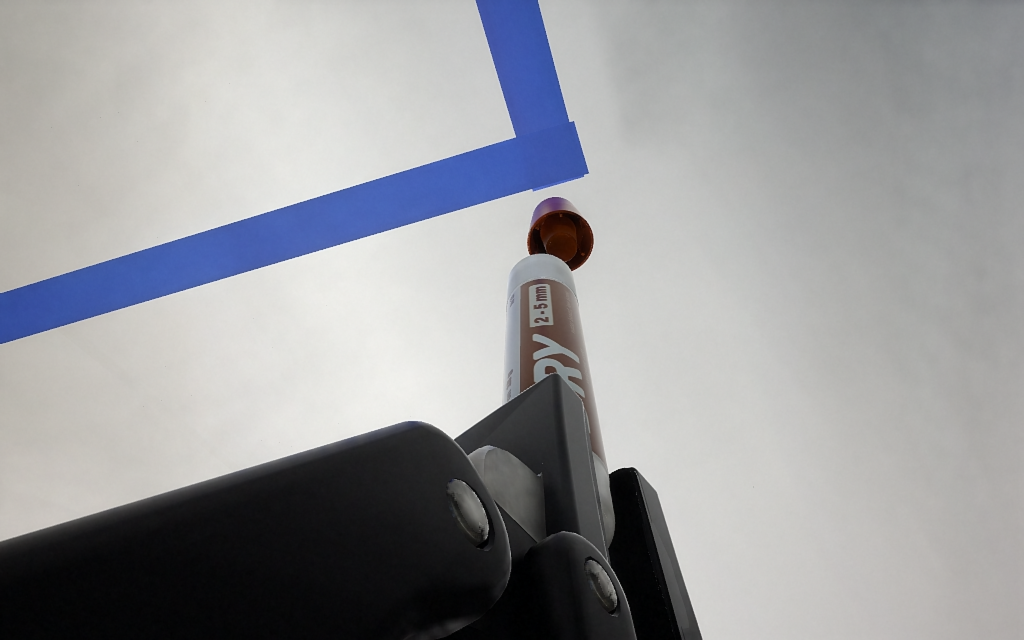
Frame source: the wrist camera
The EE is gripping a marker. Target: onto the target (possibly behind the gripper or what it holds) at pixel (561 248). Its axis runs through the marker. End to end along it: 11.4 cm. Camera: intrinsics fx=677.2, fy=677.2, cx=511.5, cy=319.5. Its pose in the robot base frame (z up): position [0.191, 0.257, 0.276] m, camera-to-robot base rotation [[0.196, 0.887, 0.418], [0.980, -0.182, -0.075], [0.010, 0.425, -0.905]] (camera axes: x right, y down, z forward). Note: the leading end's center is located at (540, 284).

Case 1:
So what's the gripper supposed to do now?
Move the marker 0.0073 m to the right and 0.0041 m toward the viewer. Then guide it straight on.
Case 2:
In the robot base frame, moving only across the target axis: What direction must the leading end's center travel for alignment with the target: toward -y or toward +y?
+y
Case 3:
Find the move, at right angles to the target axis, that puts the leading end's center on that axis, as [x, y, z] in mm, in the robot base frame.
[-4.1, 7.3, 0.0]
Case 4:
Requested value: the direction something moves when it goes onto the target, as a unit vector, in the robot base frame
[0.00, 0.00, -1.00]
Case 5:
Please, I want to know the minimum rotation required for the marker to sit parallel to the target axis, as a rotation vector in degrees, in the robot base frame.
[-1, 0, 0]
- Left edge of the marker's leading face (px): (508, 290)
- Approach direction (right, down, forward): [-0.01, -0.42, 0.91]
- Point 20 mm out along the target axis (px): (567, 274)
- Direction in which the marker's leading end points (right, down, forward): [0.01, -0.44, 0.90]
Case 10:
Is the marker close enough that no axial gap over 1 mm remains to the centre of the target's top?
No
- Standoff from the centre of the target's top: 0.0132 m
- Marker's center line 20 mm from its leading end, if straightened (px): (544, 316)
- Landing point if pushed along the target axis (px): (538, 266)
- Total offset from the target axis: 0.0084 m
